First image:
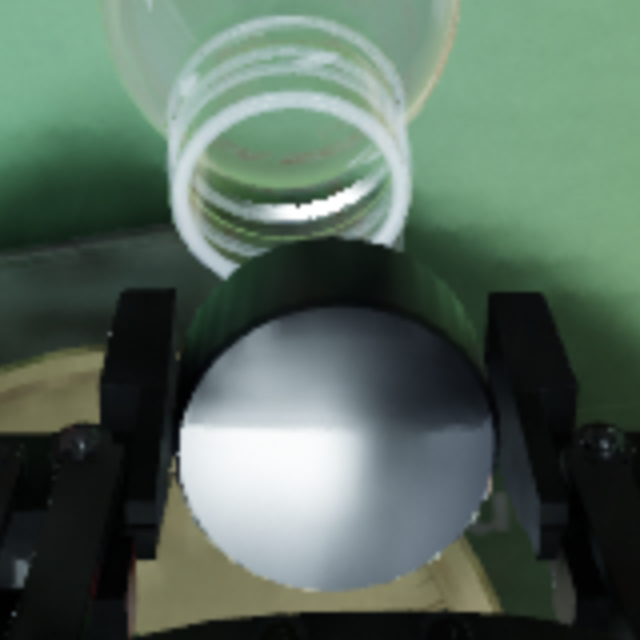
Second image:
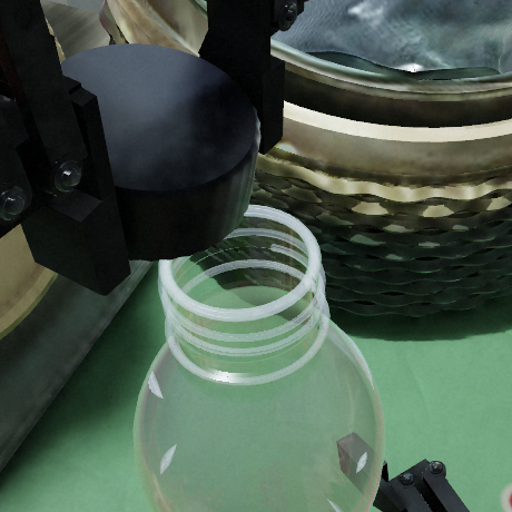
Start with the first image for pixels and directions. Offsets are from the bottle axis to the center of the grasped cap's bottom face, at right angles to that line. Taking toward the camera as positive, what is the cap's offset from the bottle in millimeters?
-17 mm

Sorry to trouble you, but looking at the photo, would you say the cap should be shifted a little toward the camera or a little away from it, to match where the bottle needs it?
toward

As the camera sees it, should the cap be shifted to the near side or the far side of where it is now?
the near side

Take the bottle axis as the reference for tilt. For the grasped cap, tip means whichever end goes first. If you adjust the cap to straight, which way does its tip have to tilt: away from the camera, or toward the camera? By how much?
Toward the camera, 12 degrees

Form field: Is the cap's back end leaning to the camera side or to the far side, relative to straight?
The back end leans 12° to the camera side.

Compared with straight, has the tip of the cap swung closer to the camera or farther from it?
farther

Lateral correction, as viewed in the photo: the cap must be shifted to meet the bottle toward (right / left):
Left
